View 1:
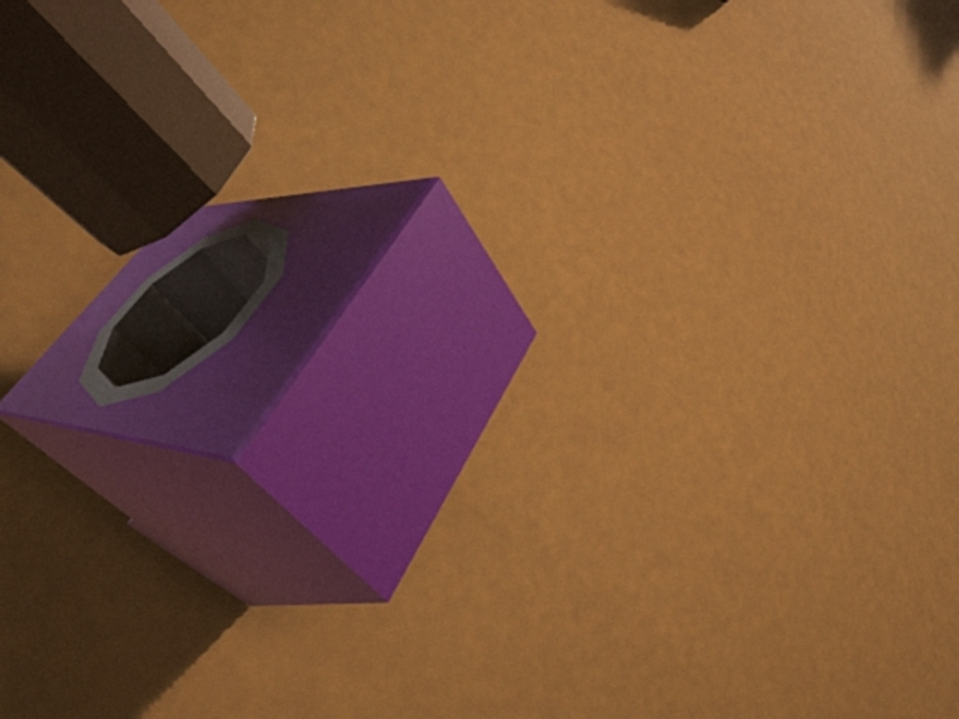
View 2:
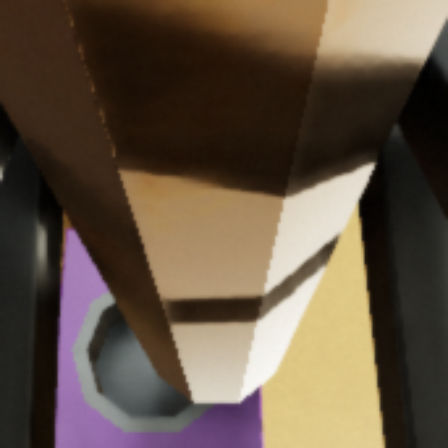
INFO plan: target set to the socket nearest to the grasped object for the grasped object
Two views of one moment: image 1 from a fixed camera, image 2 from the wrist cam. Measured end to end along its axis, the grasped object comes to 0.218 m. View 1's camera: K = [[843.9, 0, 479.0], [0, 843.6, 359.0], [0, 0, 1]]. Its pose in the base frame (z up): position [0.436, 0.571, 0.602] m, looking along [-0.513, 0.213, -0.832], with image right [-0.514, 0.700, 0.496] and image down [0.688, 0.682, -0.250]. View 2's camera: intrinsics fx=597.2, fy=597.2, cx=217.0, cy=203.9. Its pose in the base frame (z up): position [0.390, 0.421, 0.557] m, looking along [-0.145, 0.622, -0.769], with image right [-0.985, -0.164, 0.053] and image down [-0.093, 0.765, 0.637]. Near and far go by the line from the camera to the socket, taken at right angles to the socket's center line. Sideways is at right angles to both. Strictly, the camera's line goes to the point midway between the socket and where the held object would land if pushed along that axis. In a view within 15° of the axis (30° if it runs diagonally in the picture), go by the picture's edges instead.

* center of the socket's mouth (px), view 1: (184, 305)
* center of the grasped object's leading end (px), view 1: (180, 182)
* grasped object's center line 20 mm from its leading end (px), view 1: (91, 93)
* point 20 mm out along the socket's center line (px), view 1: (102, 221)
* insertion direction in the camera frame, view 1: [0.46, 0.65, 0.60]
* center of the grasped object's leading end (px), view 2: (215, 335)
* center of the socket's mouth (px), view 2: (154, 349)
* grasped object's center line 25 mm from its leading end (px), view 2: (214, 309)
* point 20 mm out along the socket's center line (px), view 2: (153, 334)
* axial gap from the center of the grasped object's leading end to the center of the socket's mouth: 14.9 mm
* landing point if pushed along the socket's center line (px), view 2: (211, 346)
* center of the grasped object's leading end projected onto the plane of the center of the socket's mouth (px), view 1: (233, 243)
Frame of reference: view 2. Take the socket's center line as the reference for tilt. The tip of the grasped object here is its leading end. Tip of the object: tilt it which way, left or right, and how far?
5° to the left
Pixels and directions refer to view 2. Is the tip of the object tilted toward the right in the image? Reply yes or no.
yes
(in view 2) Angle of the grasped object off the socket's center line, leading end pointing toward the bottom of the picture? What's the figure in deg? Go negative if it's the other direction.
0
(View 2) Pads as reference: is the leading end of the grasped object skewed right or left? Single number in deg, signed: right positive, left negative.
0
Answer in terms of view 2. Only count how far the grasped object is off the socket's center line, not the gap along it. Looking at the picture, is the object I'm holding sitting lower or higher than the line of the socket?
higher
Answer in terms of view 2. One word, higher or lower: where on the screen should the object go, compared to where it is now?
lower
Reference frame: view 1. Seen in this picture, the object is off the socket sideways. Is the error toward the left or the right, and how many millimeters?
Toward the right, 14.2 mm
